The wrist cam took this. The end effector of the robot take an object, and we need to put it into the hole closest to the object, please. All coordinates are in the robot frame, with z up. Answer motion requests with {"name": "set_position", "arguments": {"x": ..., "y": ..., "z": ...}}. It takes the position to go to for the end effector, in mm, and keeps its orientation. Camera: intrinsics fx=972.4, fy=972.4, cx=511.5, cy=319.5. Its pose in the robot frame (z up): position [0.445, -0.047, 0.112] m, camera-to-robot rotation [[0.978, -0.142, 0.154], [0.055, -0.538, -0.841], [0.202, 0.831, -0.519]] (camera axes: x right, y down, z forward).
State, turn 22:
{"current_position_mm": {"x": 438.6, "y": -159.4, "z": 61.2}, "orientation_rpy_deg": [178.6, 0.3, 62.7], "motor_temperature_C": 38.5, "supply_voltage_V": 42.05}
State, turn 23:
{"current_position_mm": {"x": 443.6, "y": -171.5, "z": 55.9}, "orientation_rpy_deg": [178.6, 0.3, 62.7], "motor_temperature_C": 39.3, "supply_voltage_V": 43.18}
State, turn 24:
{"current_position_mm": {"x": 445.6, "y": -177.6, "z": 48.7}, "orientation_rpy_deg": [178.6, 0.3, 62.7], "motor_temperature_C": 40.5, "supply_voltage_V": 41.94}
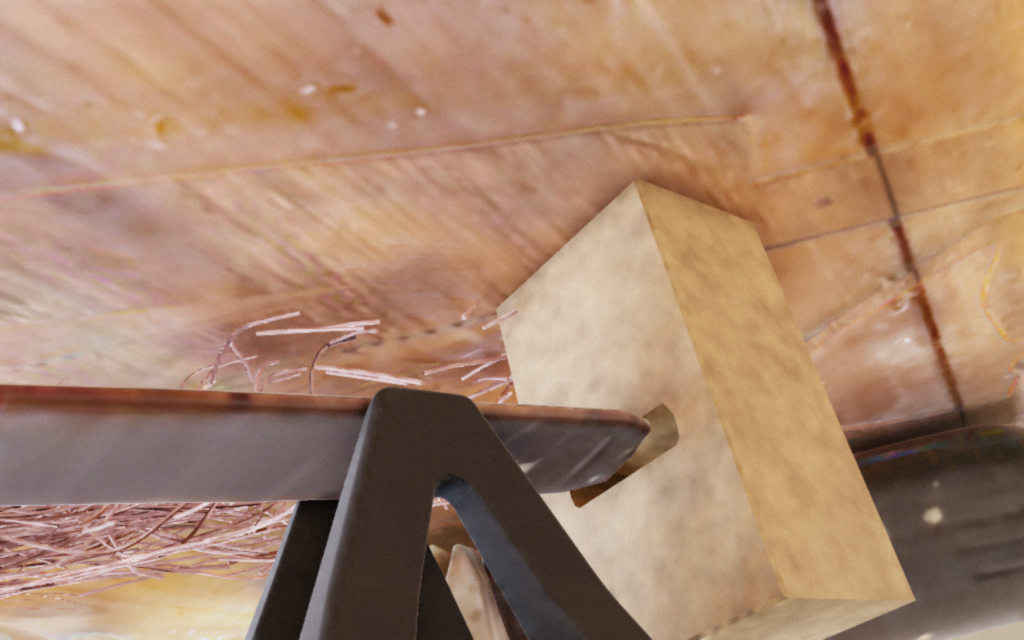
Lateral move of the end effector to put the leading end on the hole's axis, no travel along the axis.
{"name": "set_position", "arguments": {"x": 443.8, "y": -180.3, "z": 47.5}}
